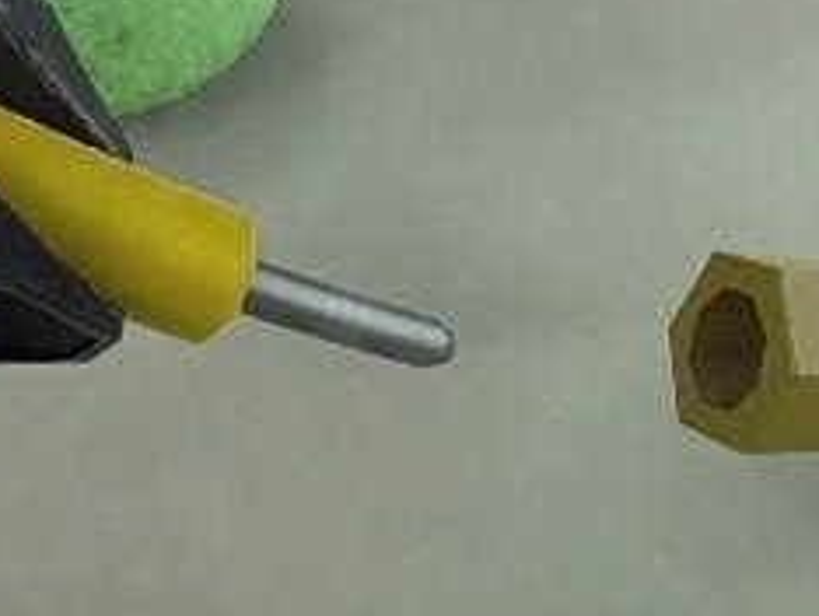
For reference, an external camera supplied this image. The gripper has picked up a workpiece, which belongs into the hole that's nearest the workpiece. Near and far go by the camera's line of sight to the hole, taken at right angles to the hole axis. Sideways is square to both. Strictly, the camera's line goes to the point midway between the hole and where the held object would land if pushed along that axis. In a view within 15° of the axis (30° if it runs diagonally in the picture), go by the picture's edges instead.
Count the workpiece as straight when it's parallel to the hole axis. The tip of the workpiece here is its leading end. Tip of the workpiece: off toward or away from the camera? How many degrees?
Away, 11°
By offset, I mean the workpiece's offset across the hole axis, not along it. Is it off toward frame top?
No
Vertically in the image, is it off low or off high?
Low
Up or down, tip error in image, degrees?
Down 8°
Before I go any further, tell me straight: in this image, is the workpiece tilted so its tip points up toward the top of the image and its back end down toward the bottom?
No
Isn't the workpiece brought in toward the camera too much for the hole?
No
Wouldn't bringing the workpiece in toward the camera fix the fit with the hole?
Yes
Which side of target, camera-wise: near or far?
Far.
